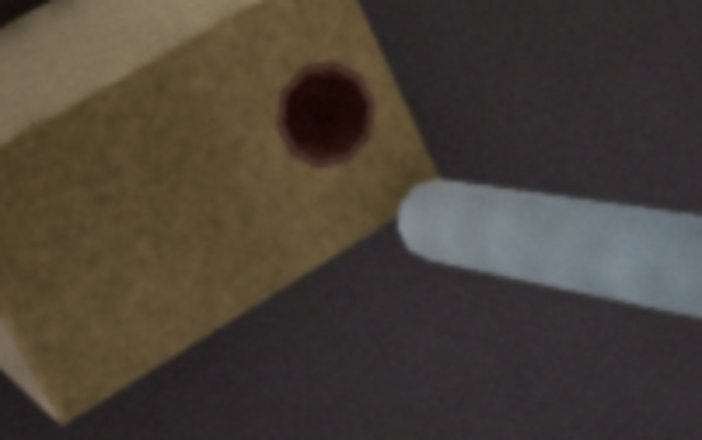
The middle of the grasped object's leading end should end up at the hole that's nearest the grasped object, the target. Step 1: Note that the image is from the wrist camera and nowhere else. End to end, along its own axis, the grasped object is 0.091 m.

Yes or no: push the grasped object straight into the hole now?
No. Tilt the grasped object's tail end 4° toward the bottom of the picture and 4° toward the viewer, pivoting on its leading end. Move the grasped object 5.8 mm toward the top of the picture and 10.4 mm toward the viewer. Then guide it straight in.
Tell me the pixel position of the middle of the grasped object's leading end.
[427, 218]
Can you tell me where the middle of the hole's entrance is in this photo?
[326, 114]
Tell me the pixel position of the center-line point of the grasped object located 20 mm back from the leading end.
[577, 245]
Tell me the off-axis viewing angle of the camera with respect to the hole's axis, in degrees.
24
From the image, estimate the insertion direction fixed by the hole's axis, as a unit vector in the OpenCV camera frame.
[-0.43, -0.12, 0.90]
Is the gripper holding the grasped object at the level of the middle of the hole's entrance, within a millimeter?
yes
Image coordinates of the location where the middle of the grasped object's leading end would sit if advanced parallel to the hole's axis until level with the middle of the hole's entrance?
[423, 217]
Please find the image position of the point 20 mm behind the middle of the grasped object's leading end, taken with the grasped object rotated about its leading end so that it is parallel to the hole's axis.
[555, 258]
